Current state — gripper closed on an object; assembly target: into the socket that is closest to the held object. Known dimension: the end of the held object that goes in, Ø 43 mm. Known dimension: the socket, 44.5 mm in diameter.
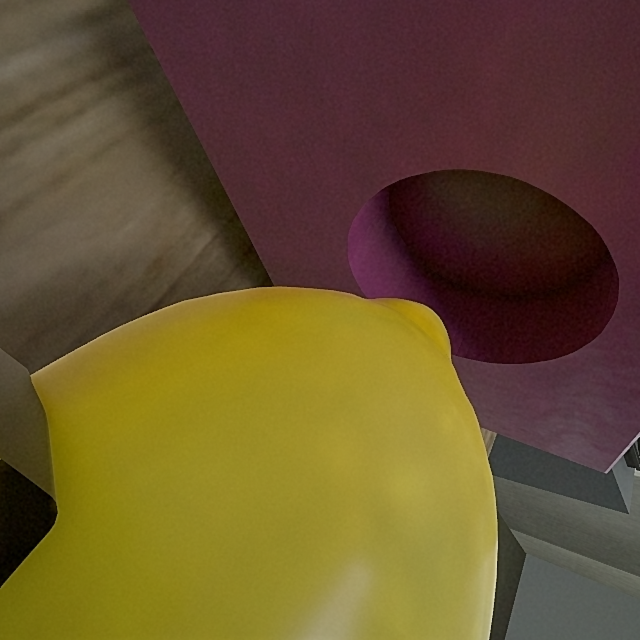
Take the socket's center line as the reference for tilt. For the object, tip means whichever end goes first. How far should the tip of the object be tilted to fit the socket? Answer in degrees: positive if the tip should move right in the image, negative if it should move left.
-12.5°

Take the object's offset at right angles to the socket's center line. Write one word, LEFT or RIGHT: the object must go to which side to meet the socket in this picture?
RIGHT

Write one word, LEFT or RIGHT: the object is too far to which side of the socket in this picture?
LEFT

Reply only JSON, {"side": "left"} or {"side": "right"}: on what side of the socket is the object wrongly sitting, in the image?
{"side": "left"}

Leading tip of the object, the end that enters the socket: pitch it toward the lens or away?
Away

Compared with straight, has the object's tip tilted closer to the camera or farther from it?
Closer to the camera.

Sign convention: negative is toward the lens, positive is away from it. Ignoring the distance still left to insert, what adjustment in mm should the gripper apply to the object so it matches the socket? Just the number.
3
